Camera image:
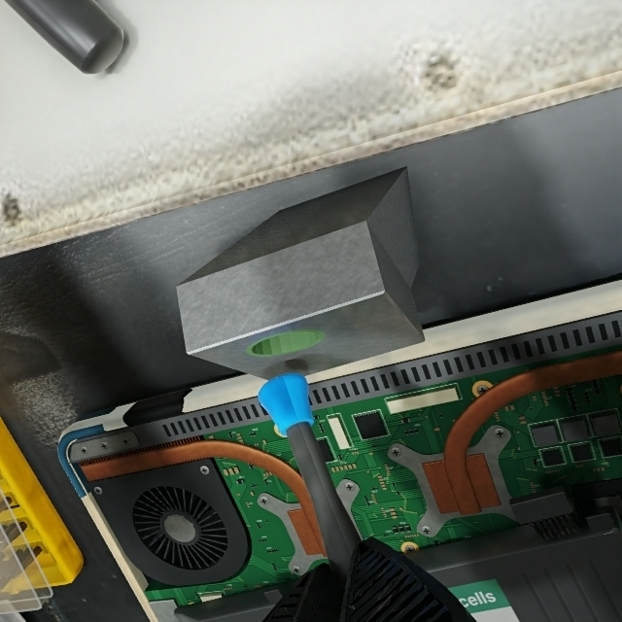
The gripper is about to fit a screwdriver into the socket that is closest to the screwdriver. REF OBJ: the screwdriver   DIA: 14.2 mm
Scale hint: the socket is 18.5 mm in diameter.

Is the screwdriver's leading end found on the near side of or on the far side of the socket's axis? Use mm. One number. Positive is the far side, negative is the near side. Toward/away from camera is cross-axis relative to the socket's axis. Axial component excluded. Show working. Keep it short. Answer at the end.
Leading end at [280, 384], socket at [285, 343]
Gap along the axis ≈ 8.3 mm
Pushed straight in, it lands at [275, 356]
Its miss has a component of 10.4 px to the far side
Scale that way ≈ 0.92 px/mm
Offset = 10.4 / 0.92 = 11.3 mm
Final answer: 11.3
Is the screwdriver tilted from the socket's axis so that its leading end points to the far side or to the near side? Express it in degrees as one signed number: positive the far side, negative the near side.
13
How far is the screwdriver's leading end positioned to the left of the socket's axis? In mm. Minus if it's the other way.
3.6
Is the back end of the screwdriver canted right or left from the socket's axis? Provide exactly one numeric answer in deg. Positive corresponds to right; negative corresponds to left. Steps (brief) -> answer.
Leading end at [280, 384]
30 mm back along its center line: [319, 484]
If it were straight, that would be at [302, 493]
The difference has a component of 18.1 px right
At about 3.83 px/mm, that's 18.1 / 3.83 = 4.7 mm
Its back end leans asin(4.7 / 30) = 9° that way, so its leading end points left
Final answer: 9
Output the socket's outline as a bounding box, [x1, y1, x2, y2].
[251, 331, 319, 354]
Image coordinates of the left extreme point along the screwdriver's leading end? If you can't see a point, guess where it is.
[256, 393]
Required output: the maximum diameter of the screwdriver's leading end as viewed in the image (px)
51
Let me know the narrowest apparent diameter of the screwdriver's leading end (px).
21
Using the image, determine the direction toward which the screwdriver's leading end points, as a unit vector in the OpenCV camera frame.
[-0.36, -0.80, 0.49]
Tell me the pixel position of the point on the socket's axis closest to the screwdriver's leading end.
[291, 373]
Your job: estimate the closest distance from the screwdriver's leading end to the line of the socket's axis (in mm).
11.8
